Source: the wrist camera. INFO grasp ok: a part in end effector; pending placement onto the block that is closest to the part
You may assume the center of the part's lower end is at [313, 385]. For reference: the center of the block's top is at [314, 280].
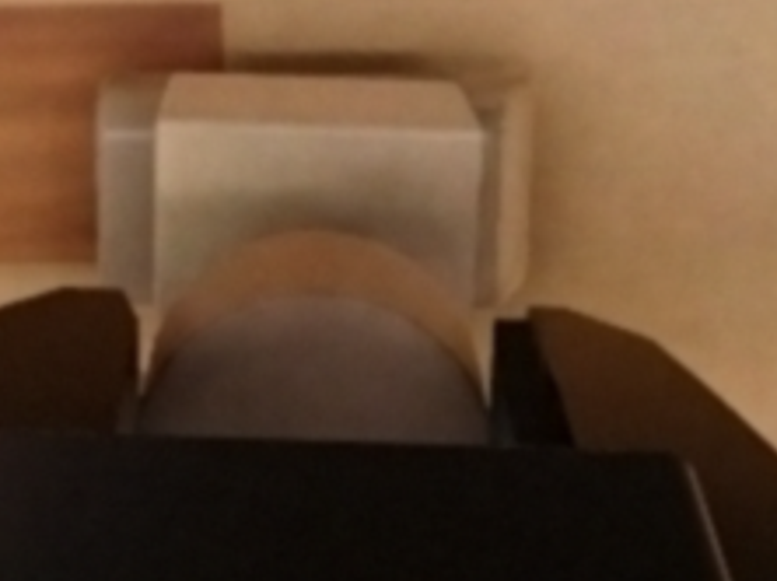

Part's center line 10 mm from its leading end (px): [313, 437]
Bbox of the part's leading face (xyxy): [148, 228, 478, 535]
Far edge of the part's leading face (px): [305, 536]
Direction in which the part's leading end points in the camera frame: [0.01, -0.24, 0.97]
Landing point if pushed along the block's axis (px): [317, 302]
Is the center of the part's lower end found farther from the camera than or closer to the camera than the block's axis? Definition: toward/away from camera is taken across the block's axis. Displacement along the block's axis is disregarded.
Farther
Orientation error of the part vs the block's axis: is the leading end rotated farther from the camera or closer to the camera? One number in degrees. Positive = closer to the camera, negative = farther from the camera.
-2.1
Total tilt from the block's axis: 2.3 deg
